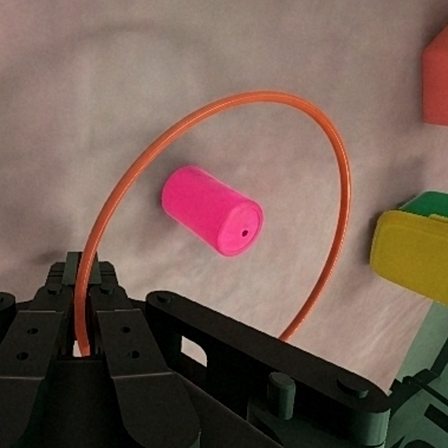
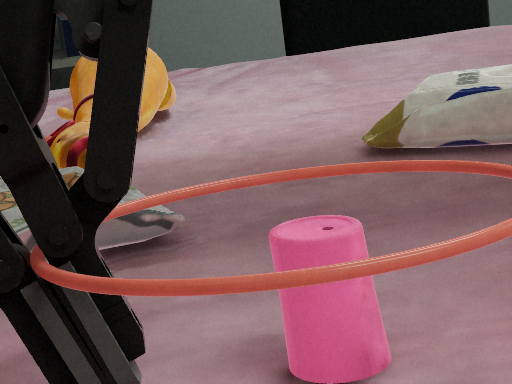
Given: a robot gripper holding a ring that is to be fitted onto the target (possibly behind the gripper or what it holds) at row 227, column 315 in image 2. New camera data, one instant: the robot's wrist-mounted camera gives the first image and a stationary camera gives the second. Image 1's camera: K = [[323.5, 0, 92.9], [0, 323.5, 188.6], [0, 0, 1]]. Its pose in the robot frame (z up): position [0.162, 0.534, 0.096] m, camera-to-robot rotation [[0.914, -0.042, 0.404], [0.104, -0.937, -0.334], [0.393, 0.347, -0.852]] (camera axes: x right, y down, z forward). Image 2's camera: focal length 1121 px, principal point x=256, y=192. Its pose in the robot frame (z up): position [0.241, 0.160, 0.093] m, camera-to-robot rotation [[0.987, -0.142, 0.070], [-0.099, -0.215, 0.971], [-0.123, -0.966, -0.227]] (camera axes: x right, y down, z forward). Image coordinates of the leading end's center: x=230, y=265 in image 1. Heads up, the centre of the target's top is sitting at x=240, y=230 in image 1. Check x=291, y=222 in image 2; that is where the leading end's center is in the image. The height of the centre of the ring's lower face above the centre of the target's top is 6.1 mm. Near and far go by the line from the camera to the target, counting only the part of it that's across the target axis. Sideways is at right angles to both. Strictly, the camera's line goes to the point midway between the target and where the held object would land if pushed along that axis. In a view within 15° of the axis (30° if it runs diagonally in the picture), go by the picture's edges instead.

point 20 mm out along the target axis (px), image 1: x=280, y=253
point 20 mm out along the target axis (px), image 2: x=307, y=161
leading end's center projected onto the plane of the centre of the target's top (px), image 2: x=294, y=243
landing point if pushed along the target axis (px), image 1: x=220, y=258
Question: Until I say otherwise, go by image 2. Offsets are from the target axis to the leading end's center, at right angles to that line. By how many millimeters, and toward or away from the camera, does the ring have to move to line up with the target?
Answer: 14.0 mm away from the camera.
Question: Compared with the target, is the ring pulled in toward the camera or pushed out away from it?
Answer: Pulled in
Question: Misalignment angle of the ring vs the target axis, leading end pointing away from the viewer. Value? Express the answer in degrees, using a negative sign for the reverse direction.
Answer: -3
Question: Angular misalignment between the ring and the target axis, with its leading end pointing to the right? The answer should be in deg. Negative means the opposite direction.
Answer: 1
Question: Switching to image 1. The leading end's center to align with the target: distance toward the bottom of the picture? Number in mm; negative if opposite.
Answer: -15.4
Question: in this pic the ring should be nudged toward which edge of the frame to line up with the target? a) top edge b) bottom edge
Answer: a
